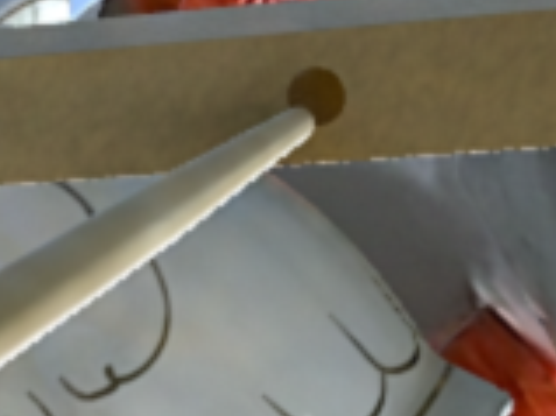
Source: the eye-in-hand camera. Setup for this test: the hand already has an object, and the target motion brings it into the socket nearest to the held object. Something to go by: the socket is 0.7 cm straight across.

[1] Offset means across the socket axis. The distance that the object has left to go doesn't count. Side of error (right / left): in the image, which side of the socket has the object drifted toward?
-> Left
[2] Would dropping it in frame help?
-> No
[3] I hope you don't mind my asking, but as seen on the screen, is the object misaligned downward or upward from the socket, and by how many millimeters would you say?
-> Downward, 3 mm
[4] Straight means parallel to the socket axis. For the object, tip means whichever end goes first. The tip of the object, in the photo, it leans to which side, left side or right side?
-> right
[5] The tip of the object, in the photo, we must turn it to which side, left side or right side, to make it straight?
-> left
